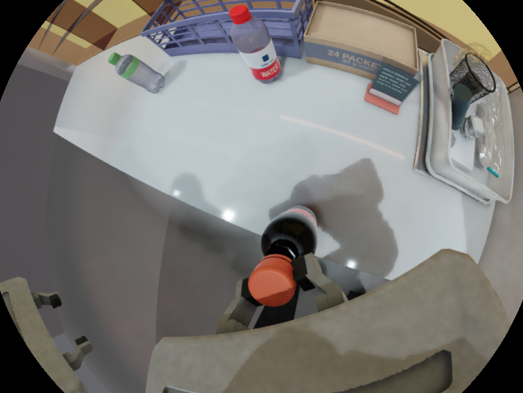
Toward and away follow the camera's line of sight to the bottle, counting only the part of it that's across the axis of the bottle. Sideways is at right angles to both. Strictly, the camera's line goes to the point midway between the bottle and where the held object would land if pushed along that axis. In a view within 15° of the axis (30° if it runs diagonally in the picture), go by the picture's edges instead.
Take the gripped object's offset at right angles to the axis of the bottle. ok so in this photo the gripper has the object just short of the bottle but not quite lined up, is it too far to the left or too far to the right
too far to the right
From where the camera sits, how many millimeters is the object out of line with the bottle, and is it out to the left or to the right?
2.8 mm, to the right
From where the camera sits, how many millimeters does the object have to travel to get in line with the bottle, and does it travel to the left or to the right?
2.8 mm, to the left
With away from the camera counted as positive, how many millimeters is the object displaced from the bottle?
2.6 mm
